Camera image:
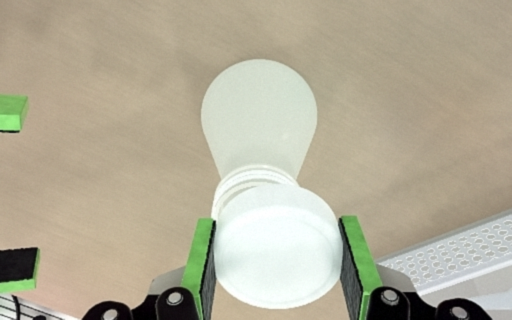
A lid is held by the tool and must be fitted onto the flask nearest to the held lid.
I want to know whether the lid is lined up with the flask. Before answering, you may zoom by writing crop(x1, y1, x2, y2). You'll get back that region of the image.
crop(160, 100, 370, 310)
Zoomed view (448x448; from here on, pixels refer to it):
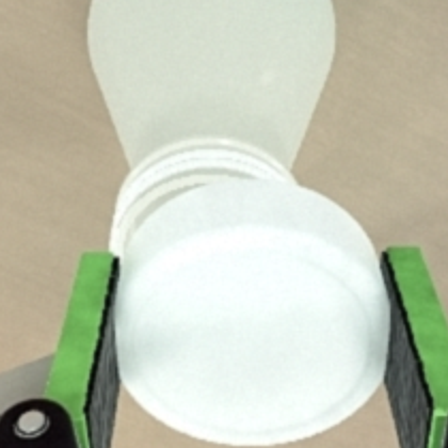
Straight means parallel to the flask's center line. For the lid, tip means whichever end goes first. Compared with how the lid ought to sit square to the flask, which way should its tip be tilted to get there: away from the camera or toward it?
Away from the camera
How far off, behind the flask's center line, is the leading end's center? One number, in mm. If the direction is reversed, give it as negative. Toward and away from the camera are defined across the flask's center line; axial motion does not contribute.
-6
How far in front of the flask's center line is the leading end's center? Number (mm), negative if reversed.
6
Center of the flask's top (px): (211, 259)
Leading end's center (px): (248, 286)
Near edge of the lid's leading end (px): (246, 175)
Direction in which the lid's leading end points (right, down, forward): [0.02, -0.46, 0.89]
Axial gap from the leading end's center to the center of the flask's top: 19 mm
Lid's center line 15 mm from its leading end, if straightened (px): (251, 334)
